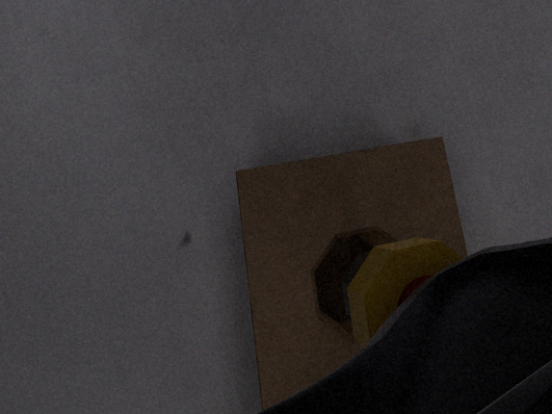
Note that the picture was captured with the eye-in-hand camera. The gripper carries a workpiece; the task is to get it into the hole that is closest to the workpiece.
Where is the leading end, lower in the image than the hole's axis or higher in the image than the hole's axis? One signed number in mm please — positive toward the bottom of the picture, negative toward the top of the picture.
0.2
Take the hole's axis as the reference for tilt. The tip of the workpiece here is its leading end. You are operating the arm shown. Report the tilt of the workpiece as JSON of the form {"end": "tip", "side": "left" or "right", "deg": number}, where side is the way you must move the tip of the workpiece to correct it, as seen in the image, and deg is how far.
{"end": "tip", "side": "right", "deg": 6}
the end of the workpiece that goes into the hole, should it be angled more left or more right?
right
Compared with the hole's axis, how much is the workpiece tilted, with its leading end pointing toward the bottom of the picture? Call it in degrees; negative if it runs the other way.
-4
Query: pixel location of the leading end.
[379, 288]
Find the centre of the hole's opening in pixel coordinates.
[364, 282]
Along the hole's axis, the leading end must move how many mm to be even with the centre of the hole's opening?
Can't tell exactly from nearly end-on: roughly 17 to 35 mm. A look from the side would help.
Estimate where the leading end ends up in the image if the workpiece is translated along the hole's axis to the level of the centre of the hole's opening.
[363, 283]
